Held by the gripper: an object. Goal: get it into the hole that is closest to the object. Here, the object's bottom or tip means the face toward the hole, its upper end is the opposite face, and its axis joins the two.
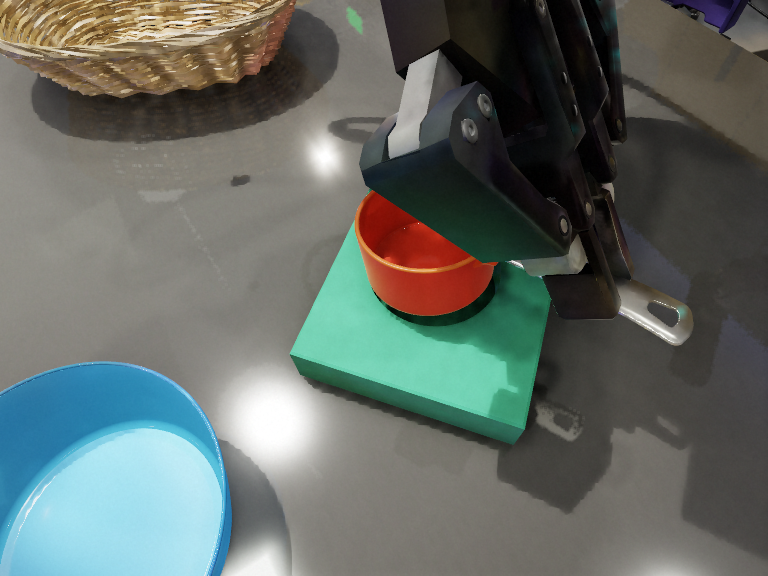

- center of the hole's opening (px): [433, 266]
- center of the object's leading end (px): [428, 267]
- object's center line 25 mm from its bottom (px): [427, 228]
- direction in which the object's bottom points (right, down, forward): [0.10, 0.63, 0.77]
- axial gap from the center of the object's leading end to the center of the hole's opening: 4.0 mm
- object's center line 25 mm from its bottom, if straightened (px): [430, 234]
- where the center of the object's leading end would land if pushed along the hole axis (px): [428, 271]
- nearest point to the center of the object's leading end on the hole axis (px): [433, 261]
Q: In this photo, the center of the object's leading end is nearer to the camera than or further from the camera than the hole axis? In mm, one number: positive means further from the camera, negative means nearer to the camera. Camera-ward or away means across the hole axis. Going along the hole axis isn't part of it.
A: -3.4
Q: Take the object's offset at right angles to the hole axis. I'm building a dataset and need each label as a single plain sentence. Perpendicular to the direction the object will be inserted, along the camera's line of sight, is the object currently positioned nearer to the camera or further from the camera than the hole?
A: It is positioned nearer to the camera.
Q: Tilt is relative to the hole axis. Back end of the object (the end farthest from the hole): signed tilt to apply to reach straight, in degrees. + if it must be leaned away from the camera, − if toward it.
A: -8°
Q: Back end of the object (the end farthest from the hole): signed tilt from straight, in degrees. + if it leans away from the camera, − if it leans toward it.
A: 8°
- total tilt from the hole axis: 9 degrees
